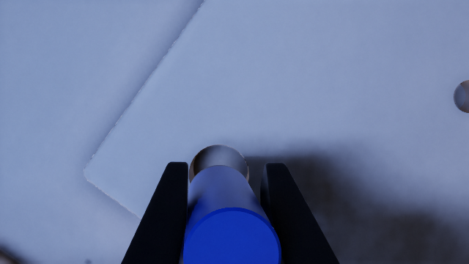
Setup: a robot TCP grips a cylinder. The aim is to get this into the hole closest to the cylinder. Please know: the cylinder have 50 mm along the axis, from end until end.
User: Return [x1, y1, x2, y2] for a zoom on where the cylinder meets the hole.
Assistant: [130, 74, 320, 264]
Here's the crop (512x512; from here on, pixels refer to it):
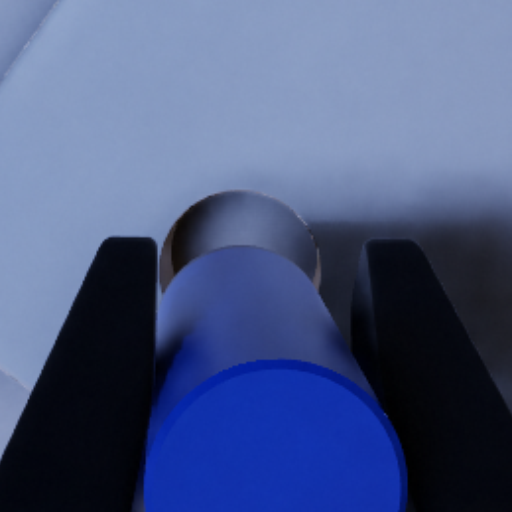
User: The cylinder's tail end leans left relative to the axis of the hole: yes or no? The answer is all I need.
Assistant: no
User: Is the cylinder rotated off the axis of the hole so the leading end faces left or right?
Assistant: left
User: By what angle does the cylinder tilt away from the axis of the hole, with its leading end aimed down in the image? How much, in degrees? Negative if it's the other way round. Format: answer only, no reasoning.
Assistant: 0
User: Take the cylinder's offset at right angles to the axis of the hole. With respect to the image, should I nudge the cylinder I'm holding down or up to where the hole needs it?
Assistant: up
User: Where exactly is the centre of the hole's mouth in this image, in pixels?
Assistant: (239, 271)
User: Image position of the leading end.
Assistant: (240, 328)
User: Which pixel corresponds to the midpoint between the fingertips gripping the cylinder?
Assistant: (238, 270)
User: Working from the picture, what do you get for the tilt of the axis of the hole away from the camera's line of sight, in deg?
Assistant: 9
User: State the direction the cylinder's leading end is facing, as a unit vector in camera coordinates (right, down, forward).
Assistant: [-0.07, -0.08, 0.99]
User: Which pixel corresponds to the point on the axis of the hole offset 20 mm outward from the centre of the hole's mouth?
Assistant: (231, 304)
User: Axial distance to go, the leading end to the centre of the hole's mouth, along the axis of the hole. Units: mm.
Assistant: Can't tell exactly from nearly end-on: probably 8 to 24 mm. A look from the side would help.
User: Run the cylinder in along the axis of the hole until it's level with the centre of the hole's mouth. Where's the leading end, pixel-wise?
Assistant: (246, 302)
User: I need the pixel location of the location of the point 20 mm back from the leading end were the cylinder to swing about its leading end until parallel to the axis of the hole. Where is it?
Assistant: (231, 375)
